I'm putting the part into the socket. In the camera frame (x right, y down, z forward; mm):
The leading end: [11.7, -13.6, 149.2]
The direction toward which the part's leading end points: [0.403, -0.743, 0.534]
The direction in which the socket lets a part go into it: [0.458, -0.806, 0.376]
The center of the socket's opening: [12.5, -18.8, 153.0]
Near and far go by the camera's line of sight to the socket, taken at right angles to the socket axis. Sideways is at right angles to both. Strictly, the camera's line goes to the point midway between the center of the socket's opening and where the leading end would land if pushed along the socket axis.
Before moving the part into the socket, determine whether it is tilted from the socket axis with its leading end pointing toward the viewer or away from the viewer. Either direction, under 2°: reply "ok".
Away

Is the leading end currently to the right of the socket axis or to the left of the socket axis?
Right

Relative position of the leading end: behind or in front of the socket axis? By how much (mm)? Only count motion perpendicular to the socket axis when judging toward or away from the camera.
2 mm in front

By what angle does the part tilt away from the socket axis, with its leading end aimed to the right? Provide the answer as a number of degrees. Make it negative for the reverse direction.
-1
